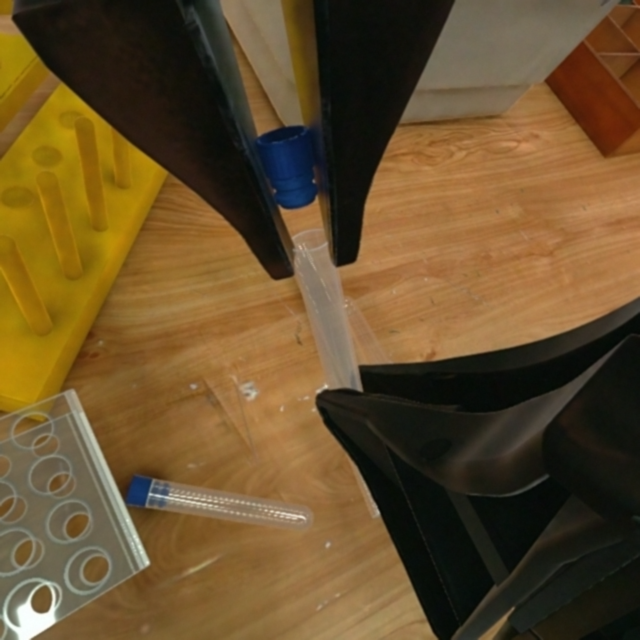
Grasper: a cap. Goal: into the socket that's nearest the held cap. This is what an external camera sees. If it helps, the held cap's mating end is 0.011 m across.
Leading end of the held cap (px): (298, 201)
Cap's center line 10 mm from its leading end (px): (288, 162)
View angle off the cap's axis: 69°
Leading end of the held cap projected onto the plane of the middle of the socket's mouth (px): (308, 244)
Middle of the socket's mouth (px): (309, 239)

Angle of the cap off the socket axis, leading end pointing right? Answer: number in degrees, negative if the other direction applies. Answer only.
0
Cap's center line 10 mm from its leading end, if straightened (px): (288, 162)

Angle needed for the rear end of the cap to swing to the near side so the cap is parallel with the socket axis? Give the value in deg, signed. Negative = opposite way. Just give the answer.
0

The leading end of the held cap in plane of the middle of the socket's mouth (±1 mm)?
No

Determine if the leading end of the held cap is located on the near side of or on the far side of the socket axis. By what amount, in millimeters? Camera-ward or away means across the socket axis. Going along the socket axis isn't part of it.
2.7 mm to the near side

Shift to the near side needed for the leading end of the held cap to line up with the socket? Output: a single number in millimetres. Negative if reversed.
-2.7
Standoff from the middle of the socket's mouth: 12.4 mm
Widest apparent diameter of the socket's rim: 42 px
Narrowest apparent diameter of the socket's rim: 19 px
